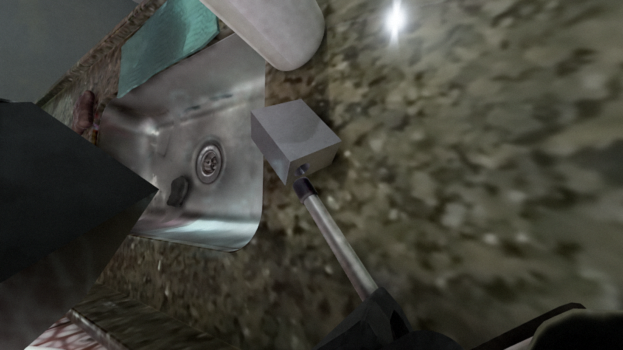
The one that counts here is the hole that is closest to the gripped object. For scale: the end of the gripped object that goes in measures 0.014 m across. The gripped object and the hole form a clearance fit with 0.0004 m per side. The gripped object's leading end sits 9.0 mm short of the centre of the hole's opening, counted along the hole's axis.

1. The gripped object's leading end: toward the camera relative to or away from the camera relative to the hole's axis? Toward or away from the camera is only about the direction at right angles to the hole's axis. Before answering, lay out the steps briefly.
Leading end at (300, 182), hole at (302, 169)
Gap along the axis ≈ 9.0 mm
Pushed straight in, it lands at (293, 174)
Its miss has a component of 1.6 px toward the camera
Scale that way ≈ 0.55 px/mm
Offset = 1.6 / 0.55 = 2.9 mm
Answer: Toward
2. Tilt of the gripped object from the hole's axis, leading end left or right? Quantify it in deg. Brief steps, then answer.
Leading end at (300, 182)
50 mm back along its center line: (334, 239)
If it were straight, that would be at (341, 237)
The difference has a component of 6.2 px left
At about 1.54 px/mm, that's 6.2 / 1.54 = 4.0 mm
Its tail end leans asin(4.0 / 50) = 5° that way, so its leading end points right
Answer: 5° right
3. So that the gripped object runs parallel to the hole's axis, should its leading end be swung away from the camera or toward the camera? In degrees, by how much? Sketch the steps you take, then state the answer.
If it were straight, the gripped object would be seen about 67° from end-on
It's seen about 57° from end-on
Its tail end leans 67 - 57 = 10° toward the camera, so its leading end points away from the camera
Answer: 10° toward
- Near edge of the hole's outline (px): (299, 166)
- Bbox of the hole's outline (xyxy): [294, 163, 309, 176]
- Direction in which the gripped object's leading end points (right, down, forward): [-0.46, -0.69, 0.55]
